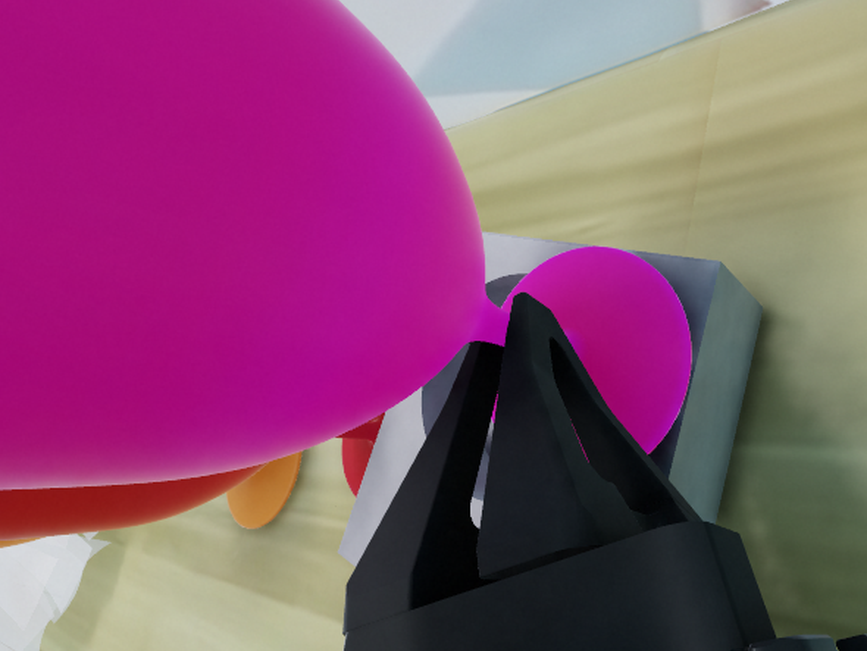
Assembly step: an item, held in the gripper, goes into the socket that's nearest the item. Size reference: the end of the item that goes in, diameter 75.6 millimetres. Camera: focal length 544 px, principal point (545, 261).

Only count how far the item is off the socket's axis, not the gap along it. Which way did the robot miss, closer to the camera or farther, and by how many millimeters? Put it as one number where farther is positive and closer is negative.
-28 mm
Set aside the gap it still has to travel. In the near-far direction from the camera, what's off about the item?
It's too near the camera.
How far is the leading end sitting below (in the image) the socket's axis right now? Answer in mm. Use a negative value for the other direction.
-15
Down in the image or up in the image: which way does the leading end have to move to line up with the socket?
Down
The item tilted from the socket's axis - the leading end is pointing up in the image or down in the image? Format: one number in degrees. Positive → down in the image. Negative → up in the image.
0
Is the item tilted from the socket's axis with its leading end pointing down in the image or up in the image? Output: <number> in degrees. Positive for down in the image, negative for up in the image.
0
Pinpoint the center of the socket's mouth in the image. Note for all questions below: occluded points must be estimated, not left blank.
(503, 380)
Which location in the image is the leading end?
(578, 357)
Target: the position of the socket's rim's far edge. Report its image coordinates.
(428, 356)
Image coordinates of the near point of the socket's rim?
(599, 411)
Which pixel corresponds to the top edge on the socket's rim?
(534, 274)
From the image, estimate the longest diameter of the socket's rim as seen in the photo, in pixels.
232 px
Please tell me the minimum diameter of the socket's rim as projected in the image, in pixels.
179 px
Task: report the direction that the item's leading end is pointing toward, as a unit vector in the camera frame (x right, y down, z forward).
[0.54, 0.32, 0.78]
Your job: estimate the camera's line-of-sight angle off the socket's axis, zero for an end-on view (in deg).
38 deg
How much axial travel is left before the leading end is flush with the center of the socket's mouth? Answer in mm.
1 mm
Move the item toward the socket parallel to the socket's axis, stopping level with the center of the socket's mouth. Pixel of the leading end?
(580, 357)
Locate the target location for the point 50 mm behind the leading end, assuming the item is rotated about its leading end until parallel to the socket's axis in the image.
(481, 322)
